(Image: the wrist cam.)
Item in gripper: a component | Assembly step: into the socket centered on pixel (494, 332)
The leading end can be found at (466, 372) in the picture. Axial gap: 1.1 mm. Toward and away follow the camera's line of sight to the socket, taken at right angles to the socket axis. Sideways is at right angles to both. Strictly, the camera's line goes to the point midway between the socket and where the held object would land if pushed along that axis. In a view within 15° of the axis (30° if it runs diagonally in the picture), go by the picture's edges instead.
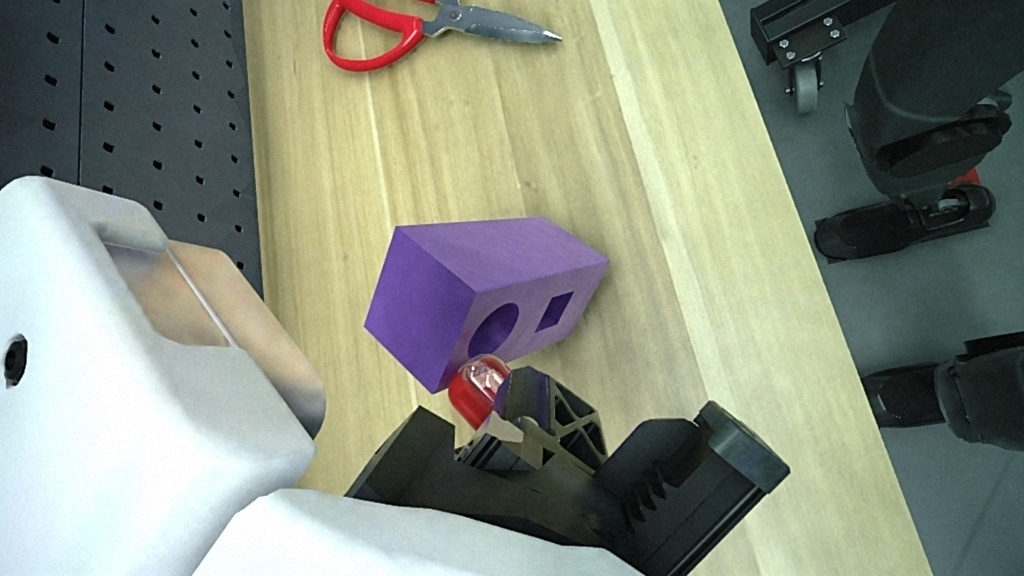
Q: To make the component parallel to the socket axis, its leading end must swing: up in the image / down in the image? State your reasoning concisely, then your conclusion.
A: Leading end at (466, 372)
10 mm back along its center line: (486, 392)
If it were straight, that would be at (487, 390)
The difference has a component of 1.6 px down in the image
At about 3.06 px/mm, that's 1.6 / 3.06 = 0.5 mm
Its back end leans asin(0.5 / 10) = 3° that way, so its leading end points up in the image
Answer: Down
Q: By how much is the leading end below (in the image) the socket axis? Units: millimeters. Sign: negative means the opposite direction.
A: 16.2
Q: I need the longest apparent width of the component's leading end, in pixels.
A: 55
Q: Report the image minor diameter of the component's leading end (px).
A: 21
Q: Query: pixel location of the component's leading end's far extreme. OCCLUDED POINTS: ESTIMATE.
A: (475, 377)
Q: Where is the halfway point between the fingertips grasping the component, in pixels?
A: (515, 415)
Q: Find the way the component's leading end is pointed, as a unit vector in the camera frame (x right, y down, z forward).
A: [-0.68, -0.60, 0.43]
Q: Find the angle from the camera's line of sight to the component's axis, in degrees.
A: 67
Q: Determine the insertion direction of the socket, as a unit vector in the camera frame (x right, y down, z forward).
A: [-0.71, -0.55, 0.43]
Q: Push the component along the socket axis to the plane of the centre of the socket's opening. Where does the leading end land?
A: (464, 370)
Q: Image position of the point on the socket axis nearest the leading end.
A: (496, 333)
